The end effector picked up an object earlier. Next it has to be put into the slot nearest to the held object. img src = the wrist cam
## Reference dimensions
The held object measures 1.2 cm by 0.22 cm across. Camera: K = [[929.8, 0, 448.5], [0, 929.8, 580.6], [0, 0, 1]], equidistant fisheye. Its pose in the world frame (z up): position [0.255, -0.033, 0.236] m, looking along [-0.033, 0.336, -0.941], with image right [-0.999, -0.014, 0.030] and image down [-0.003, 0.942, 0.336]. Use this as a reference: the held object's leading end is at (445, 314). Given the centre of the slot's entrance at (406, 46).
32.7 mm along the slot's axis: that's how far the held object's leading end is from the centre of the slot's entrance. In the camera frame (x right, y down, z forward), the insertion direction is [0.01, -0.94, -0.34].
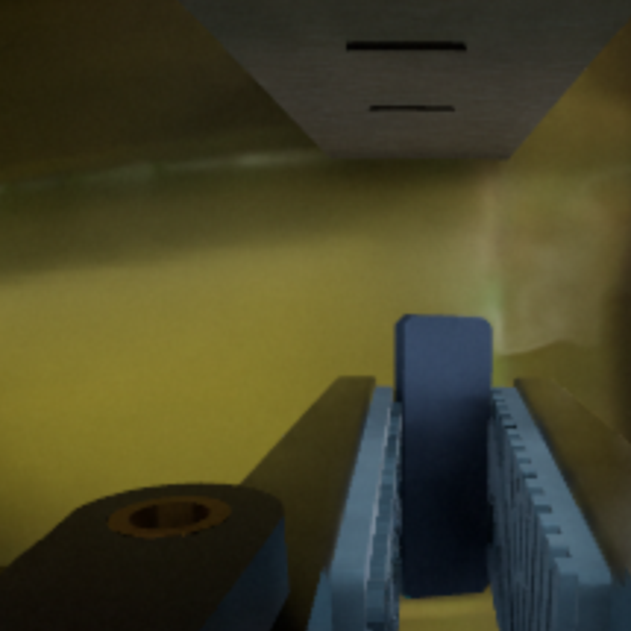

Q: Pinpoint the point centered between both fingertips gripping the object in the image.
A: (445, 479)

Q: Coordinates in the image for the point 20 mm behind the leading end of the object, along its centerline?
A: (444, 480)

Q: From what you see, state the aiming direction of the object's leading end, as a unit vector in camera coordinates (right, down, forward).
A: [0.00, -0.98, -0.22]

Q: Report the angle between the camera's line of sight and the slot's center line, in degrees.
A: 77

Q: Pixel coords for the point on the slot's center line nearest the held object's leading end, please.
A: (402, 314)

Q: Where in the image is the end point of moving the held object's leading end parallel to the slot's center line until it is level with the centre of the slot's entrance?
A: (449, 46)

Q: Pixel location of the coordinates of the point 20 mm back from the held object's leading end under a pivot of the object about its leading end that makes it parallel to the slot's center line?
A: (443, 477)

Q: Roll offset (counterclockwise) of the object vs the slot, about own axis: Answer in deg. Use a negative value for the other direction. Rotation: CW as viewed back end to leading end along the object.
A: -21

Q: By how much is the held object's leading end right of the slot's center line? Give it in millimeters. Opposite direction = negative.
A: 5.0

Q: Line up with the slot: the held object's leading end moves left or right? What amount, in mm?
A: 5.0 mm left

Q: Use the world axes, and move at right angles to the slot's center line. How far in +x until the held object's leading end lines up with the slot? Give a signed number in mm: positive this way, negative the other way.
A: 5.0

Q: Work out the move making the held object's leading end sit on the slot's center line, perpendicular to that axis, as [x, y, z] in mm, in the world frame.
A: [5.0, 0.0, -0.1]

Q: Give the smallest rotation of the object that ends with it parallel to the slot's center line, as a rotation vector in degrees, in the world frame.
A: [-7, 0, 0]

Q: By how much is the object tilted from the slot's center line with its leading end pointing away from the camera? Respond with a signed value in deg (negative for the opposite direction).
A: 7

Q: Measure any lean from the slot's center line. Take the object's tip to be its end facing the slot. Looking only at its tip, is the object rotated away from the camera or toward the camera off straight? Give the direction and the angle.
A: Away from the camera, 7°
